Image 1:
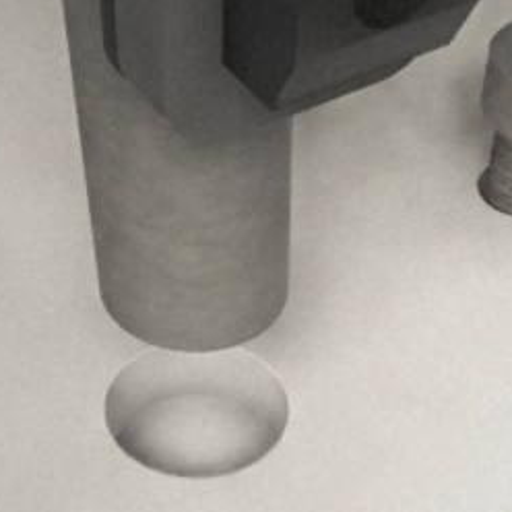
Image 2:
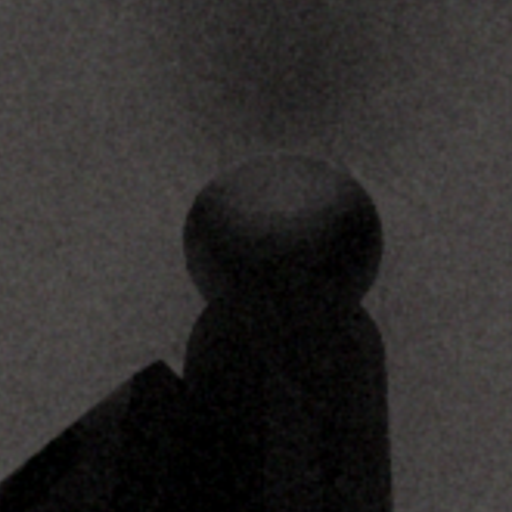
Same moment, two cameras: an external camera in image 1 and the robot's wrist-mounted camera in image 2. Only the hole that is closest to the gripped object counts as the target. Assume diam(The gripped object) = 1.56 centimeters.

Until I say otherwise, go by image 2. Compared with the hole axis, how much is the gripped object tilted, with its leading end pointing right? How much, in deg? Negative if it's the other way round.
0.9
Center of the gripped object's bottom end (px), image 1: [195, 286]
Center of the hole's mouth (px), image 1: [198, 405]
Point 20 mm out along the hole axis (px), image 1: [194, 261]
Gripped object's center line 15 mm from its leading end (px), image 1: [189, 157]
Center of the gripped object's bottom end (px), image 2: [285, 361]
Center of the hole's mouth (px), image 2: [283, 243]
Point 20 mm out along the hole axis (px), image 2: [281, 351]
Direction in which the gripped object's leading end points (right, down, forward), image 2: [0.05, -0.35, 0.93]
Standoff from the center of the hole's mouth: 18.5 mm
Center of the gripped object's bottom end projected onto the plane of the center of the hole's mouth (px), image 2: [286, 261]
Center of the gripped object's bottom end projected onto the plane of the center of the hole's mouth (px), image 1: [199, 418]
